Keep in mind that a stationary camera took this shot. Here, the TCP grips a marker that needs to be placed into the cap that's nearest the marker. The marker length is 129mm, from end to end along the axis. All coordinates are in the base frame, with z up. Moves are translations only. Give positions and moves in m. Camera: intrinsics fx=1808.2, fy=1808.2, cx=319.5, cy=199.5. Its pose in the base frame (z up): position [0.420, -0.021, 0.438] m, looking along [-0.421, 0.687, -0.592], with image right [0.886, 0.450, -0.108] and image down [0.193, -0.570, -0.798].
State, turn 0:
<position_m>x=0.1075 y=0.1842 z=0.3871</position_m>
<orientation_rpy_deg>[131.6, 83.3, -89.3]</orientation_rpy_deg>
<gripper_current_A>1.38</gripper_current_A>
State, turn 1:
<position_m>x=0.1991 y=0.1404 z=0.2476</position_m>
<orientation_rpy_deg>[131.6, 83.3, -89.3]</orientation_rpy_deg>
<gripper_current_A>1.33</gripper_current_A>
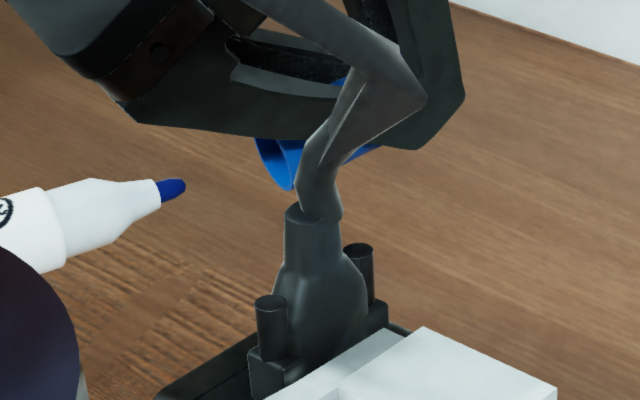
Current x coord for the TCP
0.1991
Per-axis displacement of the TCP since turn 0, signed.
x=0.0916 y=-0.0438 z=-0.1395
